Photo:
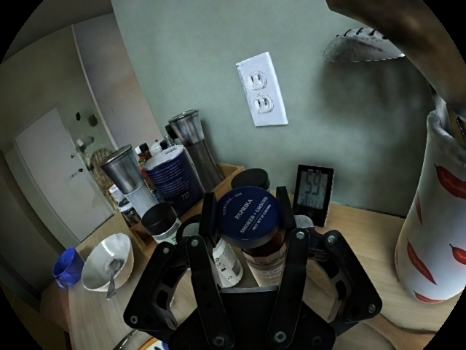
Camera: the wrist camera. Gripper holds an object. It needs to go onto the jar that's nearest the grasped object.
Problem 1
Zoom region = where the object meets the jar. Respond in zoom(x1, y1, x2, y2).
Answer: zoom(180, 170, 310, 300)
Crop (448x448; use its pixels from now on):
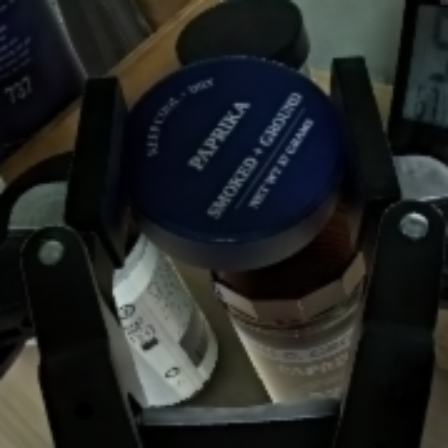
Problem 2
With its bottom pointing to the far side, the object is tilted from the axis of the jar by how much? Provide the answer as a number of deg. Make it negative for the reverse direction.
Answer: 14
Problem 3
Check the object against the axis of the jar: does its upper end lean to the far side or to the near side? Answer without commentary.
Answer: near side
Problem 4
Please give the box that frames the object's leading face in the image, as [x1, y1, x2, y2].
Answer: [125, 90, 341, 271]
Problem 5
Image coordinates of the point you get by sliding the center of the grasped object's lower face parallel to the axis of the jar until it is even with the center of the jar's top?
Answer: [257, 235]
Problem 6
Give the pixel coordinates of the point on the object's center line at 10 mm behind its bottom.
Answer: [230, 147]
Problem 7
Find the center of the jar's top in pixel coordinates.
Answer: [284, 229]
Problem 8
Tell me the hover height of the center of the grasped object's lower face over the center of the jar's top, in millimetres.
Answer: 24.3 mm
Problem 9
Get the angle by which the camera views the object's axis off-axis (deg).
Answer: 33 degrees
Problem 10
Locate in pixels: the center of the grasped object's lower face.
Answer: [232, 172]
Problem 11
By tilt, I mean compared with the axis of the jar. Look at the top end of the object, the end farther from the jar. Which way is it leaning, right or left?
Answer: Right
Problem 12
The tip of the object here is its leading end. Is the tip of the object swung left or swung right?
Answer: It's swung left.
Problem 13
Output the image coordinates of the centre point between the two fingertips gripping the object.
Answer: [225, 89]
